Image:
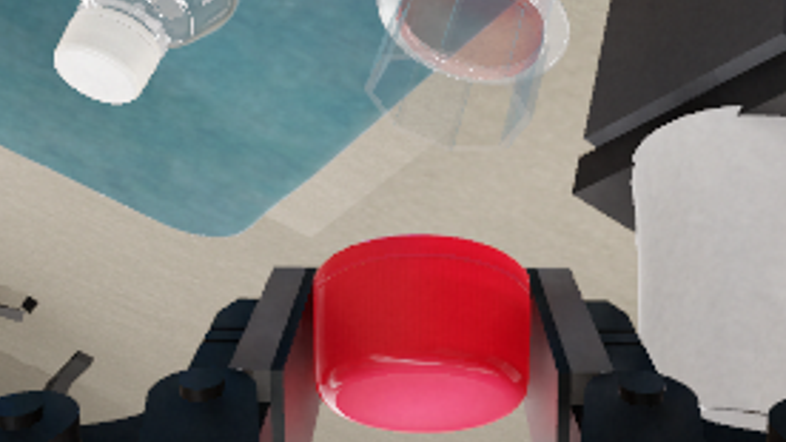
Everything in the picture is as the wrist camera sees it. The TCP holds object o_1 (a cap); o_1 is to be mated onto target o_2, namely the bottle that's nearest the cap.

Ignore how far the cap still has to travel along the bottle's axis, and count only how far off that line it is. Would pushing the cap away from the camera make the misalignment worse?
Yes

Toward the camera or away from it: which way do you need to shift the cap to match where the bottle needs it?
Toward

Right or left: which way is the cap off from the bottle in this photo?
It's off to the right.

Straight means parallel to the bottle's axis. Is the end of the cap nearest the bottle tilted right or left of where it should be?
left
